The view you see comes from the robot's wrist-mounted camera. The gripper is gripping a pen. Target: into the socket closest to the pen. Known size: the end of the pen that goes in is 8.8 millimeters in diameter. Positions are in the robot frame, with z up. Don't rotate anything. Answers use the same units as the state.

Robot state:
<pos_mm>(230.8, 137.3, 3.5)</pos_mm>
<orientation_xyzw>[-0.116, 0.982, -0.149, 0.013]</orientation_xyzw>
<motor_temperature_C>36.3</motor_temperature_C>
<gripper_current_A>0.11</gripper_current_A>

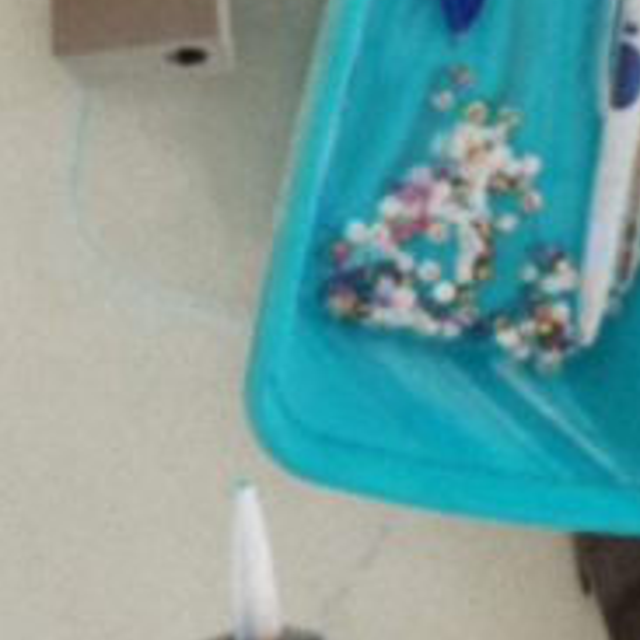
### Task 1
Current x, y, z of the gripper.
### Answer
(230.8, 137.3, 3.5)
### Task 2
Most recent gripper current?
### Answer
0.11 A
